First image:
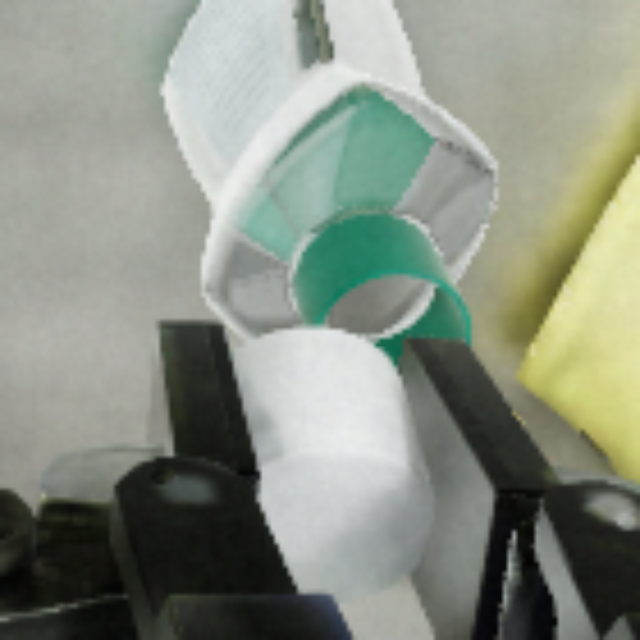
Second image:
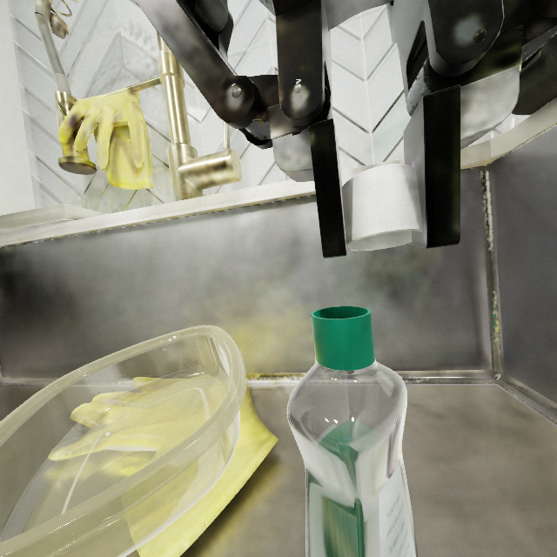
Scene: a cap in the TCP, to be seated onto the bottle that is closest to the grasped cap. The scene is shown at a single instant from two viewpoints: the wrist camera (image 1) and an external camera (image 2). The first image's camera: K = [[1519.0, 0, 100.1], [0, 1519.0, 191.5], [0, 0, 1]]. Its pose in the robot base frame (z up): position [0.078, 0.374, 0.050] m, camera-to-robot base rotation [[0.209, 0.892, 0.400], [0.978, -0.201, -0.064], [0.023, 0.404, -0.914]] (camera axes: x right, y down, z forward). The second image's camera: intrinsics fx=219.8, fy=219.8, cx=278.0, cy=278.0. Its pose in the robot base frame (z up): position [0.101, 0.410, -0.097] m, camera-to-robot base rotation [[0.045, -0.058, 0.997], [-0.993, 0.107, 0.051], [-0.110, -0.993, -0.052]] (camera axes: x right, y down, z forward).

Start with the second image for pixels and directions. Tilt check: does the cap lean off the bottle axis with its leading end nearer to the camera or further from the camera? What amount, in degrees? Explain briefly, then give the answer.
If it were straight, the cap would be seen about 93° from end-on
It's seen about 102° from end-on
Its rear end leans 102 - 93 = 9° further from the camera, so its leading end points nearer to the camera
Final answer: nearer, 9 degrees
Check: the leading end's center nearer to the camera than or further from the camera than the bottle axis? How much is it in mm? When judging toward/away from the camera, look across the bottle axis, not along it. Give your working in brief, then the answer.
The second image: leading end at (383, 242), bottle at (339, 312)
The first image: leading end at (299, 408), bottle at (391, 341)
Let g be the gap along the axis, d the offset away from the second image's camera, and s the offset to the right in the second image
s ≈ 15.2 mm
In the second image it looks 20.6 mm out along the axis: 0.97 g + 0.22 d - 0.02 s = 20.6
In the first image it looks 3.3 mm out along the axis: 0.53 g + 0.75 d - 0.41 s = 3.3
Solving: g = 22.2 mm, d = -3.0 mm
Final answer: nearer, 3.0 mm
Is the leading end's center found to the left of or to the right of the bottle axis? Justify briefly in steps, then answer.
Leading end at (383, 242), bottle at (339, 312)
Gap along the axis ≈ 22.2 mm
Pushed straight on, it lands at (388, 312)
Its miss has a component of 48.8 px to the right
Scale that way ≈ 3.21 px/mm
Offset = 48.8 / 3.21 = 15.2 mm
Final answer: right
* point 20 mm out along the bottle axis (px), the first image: (427, 429)
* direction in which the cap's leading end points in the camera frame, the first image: [-0.03, -0.55, 0.83]
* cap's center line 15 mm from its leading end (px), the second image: (377, 195)
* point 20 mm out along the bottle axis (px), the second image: (334, 255)
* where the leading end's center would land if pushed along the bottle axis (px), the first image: (274, 311)
